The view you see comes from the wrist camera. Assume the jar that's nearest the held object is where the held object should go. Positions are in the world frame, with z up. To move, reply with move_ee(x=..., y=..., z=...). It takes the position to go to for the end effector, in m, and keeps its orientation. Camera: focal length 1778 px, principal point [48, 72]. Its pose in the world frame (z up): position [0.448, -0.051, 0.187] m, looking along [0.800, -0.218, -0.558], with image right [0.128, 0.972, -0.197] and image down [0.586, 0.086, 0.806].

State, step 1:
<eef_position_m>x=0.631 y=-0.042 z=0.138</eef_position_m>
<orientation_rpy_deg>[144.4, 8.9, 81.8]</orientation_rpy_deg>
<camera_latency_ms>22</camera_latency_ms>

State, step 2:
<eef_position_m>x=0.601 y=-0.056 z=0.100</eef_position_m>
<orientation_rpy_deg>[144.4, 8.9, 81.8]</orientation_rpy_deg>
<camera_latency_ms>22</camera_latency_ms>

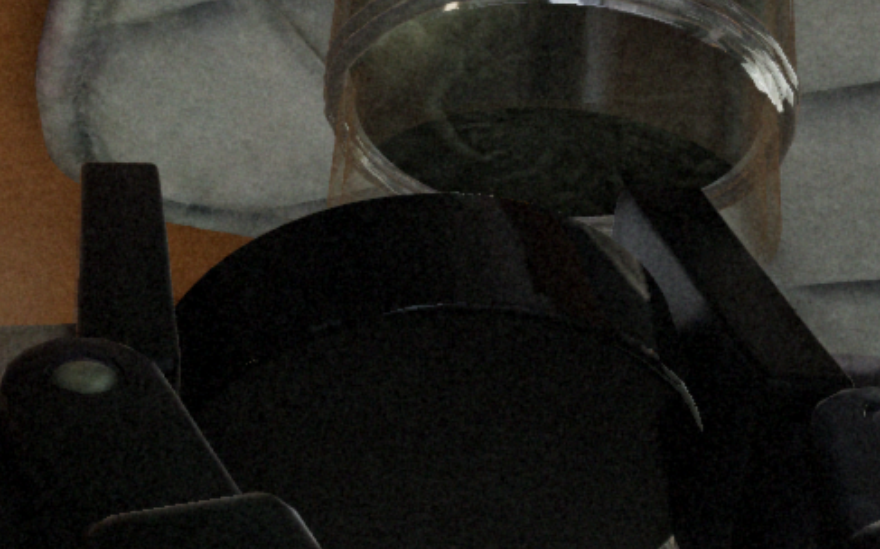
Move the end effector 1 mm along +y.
move_ee(x=0.601, y=-0.055, z=0.100)
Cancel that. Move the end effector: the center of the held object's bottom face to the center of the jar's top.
move_ee(x=0.603, y=-0.045, z=0.082)
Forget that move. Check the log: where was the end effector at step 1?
x=0.631 y=-0.042 z=0.138
